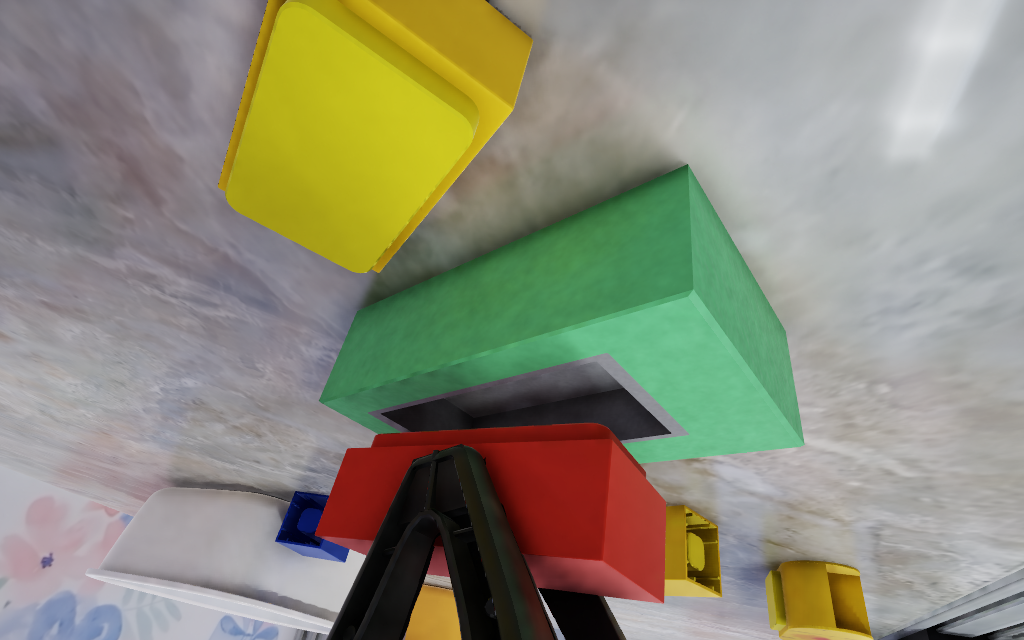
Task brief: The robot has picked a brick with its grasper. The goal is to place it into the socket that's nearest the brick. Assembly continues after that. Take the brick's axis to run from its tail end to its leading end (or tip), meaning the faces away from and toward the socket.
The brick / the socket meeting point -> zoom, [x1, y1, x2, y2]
[240, 50, 830, 640]
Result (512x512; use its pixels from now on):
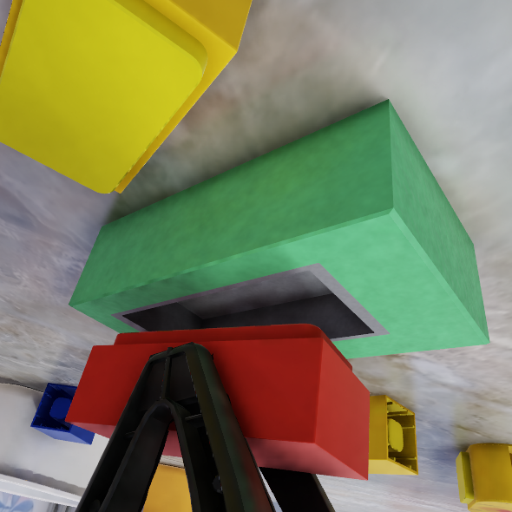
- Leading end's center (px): [228, 350]
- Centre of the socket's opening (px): [238, 323]
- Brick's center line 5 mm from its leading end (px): [224, 368]
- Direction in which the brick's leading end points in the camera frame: [0.18, -0.81, 0.56]
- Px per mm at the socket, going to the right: 3.6
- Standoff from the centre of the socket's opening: 9.7 mm
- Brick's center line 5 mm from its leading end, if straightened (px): [224, 368]
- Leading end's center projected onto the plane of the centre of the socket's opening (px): [234, 316]
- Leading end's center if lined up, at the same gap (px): [232, 356]

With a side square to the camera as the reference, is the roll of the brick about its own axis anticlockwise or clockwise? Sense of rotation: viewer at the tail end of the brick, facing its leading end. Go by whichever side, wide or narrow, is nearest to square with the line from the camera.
Anticlockwise

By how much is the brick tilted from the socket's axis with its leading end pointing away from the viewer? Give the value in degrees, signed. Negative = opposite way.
-1

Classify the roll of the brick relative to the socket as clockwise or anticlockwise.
Clockwise

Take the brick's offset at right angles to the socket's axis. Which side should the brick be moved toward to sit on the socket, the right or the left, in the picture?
right

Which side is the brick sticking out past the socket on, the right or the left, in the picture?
left

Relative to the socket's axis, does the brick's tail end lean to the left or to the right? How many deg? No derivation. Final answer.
Left, 1 degree

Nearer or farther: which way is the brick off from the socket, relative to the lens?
Nearer

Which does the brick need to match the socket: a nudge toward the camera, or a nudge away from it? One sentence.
It needs a nudge away from the camera.
